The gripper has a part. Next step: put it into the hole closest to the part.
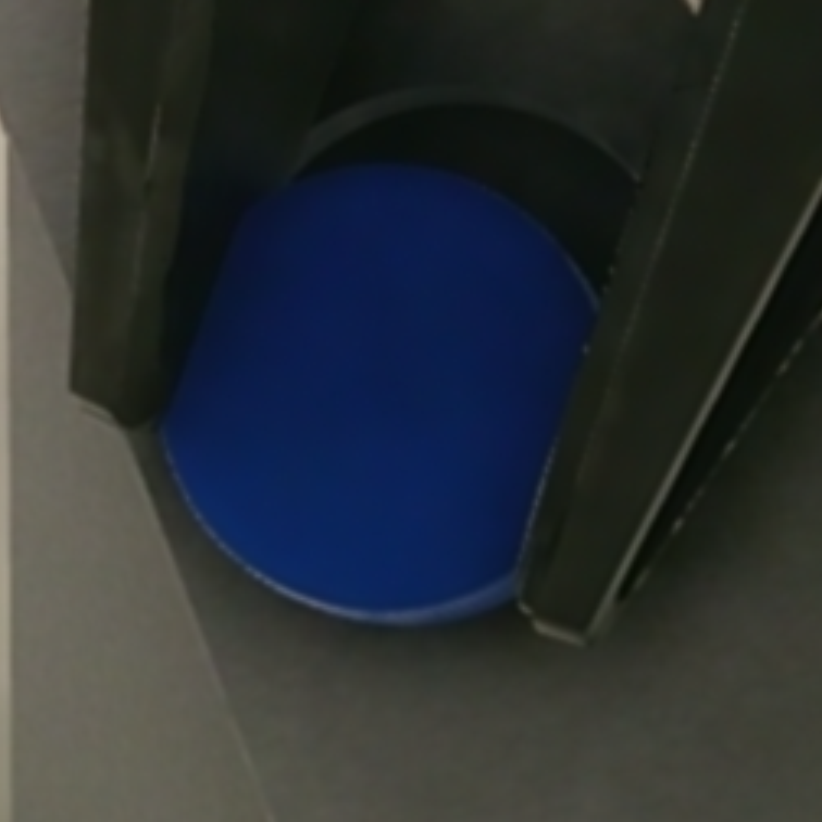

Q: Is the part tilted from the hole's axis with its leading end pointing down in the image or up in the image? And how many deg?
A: down, 1°
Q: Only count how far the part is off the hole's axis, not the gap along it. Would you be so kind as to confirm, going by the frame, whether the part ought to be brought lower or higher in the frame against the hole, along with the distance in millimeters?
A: Higher, 6 mm
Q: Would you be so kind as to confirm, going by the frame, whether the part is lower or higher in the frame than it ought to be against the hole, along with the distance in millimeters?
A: Lower, 6 mm
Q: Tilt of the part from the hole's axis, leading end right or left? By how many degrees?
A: 0°
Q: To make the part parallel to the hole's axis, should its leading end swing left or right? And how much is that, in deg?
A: 0°
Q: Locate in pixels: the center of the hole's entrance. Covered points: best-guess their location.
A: (444, 316)
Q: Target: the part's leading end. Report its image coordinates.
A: (402, 403)
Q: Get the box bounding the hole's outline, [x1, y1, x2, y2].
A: [212, 86, 685, 554]
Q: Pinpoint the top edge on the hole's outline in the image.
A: (435, 85)
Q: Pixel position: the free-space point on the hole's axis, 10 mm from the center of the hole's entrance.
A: (423, 299)
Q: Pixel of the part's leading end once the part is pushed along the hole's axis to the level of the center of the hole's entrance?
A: (405, 405)
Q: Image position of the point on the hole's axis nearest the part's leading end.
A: (441, 314)
